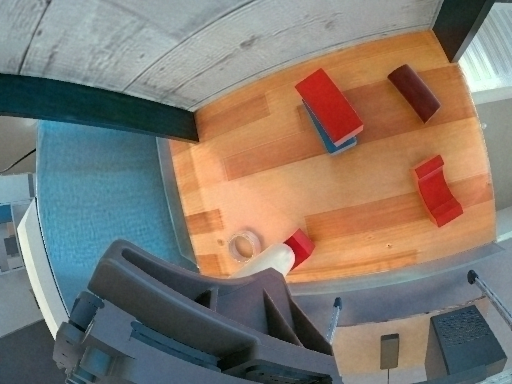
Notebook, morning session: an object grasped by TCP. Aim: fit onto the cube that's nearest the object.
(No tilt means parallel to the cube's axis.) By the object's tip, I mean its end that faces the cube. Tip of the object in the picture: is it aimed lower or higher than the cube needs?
lower
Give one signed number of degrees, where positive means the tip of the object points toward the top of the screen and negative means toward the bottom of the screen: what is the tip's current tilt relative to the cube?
-3.9
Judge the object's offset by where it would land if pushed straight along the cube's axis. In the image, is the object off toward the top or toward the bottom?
Top
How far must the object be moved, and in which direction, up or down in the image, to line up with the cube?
3 mm down
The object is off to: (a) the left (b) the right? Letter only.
a
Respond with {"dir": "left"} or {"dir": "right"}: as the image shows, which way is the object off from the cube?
{"dir": "left"}
